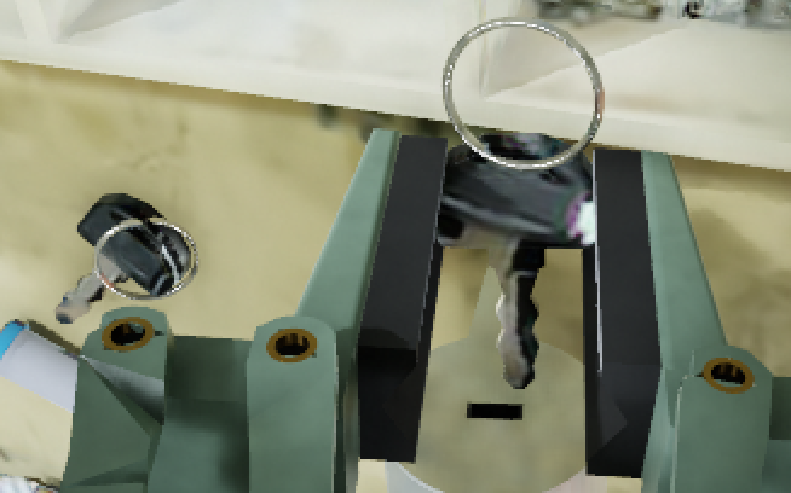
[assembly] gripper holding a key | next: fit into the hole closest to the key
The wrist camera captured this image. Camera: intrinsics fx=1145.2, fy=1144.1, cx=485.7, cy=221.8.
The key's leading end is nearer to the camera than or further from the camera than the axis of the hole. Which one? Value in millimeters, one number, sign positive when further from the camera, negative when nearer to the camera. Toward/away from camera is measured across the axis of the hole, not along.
2

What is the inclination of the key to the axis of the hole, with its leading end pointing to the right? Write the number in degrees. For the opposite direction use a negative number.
0

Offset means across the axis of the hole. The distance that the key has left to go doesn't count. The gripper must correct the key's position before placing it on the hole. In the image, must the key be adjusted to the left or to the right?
To the left

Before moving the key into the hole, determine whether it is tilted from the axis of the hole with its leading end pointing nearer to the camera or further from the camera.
further

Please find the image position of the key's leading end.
(519, 385)

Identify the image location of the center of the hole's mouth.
(494, 411)

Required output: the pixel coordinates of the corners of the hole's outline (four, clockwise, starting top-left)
(471, 403), (519, 405), (518, 419), (469, 417)

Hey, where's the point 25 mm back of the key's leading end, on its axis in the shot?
(517, 284)

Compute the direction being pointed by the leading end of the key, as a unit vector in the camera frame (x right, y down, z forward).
[0.03, 0.78, 0.62]

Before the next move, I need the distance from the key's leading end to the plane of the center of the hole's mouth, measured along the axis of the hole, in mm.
4

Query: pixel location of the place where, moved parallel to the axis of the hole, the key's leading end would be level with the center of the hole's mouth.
(519, 401)

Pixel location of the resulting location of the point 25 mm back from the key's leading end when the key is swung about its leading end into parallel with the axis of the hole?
(518, 281)
